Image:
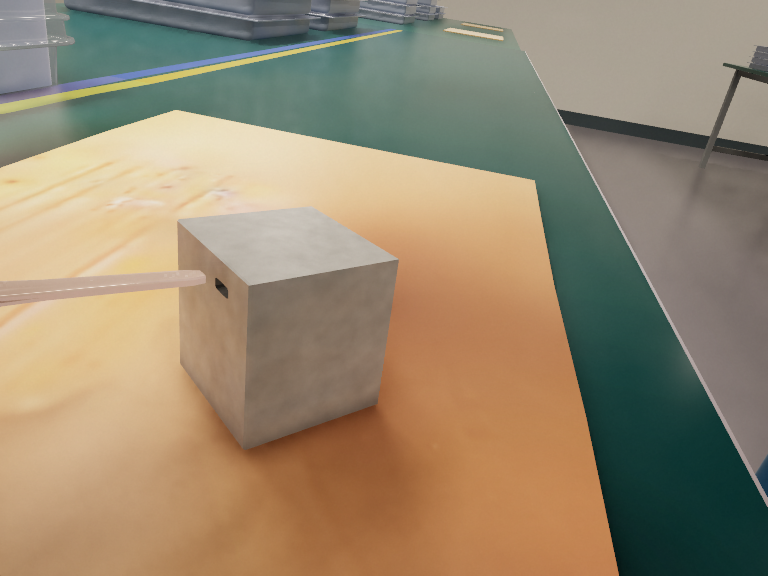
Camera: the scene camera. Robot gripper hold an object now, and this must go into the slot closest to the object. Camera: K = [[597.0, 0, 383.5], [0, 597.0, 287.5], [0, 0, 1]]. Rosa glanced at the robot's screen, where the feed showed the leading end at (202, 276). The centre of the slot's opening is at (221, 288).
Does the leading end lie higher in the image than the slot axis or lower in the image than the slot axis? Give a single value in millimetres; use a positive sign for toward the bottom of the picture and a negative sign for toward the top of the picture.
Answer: -3
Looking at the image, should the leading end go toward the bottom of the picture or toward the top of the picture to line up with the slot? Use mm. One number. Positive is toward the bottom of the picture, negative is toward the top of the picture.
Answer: 3
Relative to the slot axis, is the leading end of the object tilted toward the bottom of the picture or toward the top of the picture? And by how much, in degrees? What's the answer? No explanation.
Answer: 4° down
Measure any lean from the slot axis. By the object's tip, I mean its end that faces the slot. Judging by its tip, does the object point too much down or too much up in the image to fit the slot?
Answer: down
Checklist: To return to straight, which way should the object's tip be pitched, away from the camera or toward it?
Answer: The tip should be pitched 5° toward the camera.
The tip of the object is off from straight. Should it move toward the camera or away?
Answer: toward
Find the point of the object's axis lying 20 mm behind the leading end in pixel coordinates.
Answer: (102, 284)
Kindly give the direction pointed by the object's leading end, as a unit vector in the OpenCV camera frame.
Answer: [0.75, -0.09, 0.65]
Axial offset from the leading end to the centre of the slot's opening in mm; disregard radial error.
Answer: 4 mm
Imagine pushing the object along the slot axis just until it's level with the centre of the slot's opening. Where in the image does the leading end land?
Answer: (218, 274)
